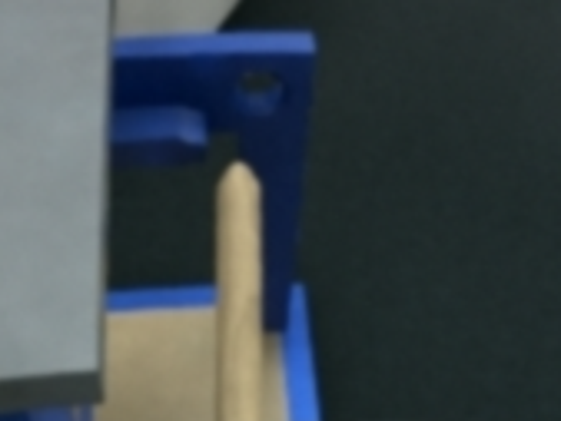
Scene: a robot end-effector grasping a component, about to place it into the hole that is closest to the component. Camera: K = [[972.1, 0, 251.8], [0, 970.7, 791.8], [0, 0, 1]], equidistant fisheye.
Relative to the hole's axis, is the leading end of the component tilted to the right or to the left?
right
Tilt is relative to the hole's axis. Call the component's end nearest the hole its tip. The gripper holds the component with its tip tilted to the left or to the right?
The tip is tilted to the right.
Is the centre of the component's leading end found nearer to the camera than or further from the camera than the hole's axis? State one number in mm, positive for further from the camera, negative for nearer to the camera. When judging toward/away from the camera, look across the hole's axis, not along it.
1.5
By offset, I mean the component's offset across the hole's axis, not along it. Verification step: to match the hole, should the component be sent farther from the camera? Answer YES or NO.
NO
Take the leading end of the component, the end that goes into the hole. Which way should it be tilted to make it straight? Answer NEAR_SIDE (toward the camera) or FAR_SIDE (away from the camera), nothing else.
FAR_SIDE
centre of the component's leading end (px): (238, 167)
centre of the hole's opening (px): (259, 93)
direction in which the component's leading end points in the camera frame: [0.00, -1.00, 0.00]
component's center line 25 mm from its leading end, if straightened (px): (246, 257)
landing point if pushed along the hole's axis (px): (232, 101)
